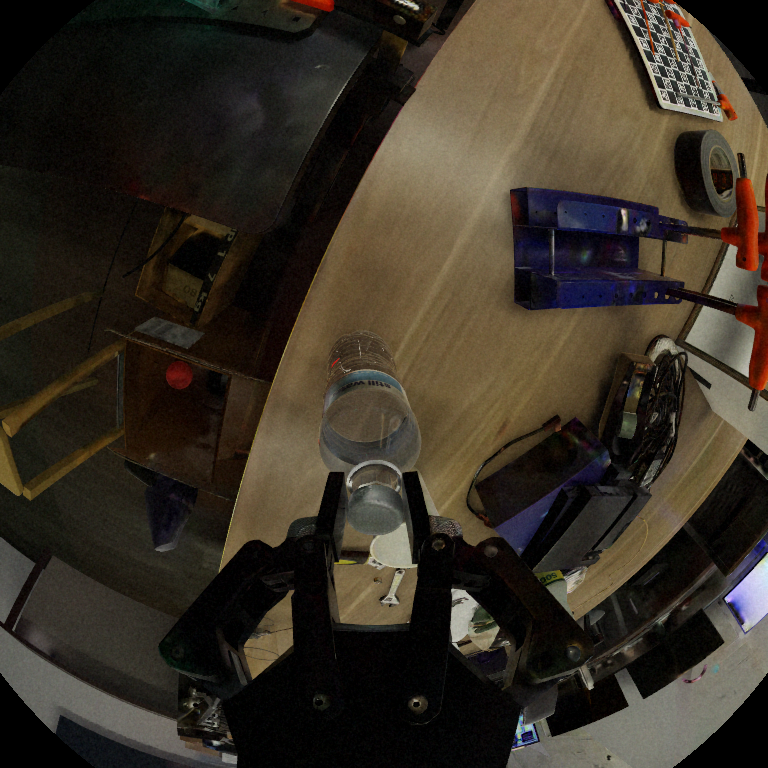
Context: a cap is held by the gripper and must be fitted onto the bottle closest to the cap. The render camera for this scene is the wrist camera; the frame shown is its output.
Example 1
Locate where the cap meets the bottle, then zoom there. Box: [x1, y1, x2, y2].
[350, 450, 450, 550]
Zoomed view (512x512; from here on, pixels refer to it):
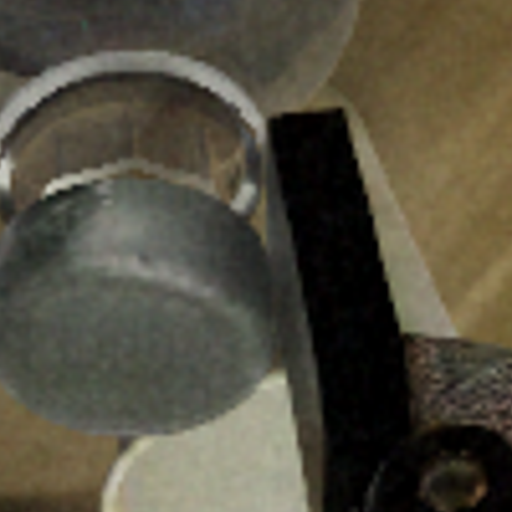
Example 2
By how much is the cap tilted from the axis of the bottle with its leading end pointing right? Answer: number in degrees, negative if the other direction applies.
+4
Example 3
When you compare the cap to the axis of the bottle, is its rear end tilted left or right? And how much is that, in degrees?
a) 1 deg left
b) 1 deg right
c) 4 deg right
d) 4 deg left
d
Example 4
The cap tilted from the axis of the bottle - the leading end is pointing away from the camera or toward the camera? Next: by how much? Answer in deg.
toward, 3 deg
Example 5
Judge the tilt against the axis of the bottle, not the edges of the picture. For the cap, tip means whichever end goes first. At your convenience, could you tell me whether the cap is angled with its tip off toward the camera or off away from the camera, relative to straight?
Toward
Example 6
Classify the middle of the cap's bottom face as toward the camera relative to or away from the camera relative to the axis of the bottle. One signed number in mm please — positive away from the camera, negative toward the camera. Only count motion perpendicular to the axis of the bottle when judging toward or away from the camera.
-3.4
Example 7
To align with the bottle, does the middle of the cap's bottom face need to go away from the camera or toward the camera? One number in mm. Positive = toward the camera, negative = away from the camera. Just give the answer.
-3.4
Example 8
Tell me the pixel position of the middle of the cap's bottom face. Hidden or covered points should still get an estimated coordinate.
(130, 272)
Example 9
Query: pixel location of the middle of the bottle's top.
(127, 236)
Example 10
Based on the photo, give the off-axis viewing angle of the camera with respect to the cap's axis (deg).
50 deg
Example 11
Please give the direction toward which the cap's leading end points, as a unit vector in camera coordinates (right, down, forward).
[-0.03, -0.49, 0.87]
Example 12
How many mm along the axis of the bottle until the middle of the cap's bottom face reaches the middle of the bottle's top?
8.0 mm
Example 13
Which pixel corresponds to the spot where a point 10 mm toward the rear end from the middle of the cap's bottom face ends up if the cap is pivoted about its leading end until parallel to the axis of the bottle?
(138, 352)
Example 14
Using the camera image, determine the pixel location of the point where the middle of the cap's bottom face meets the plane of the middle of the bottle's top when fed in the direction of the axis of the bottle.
(124, 212)
